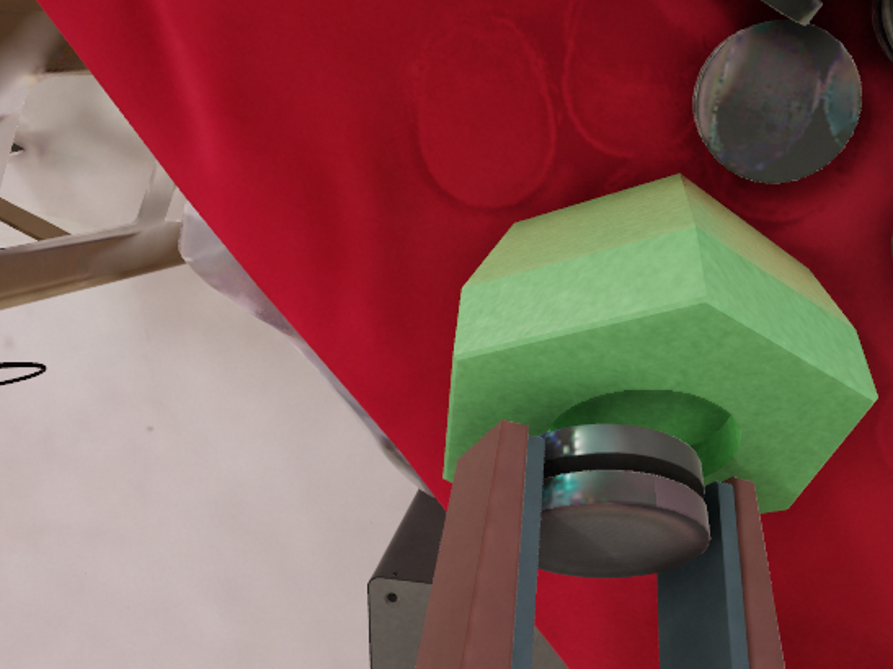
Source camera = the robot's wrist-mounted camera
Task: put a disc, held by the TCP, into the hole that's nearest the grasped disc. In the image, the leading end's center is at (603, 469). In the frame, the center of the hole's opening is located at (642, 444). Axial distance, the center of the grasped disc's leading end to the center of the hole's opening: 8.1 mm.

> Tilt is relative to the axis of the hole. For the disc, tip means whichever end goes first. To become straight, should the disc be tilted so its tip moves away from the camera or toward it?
It should be tilted so its tip moves away from the camera.
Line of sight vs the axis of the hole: 60°
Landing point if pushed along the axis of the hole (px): (601, 428)
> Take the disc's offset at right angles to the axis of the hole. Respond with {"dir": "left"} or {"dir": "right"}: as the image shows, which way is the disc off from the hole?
{"dir": "left"}
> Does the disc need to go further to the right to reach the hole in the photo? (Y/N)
Y
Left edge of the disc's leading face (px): (507, 472)
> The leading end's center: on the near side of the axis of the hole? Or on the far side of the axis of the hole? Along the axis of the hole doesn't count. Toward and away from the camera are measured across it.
Near side
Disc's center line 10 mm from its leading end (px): (605, 527)
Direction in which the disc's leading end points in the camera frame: [0.02, -0.76, 0.65]
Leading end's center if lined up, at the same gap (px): (645, 485)
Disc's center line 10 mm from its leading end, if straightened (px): (605, 525)
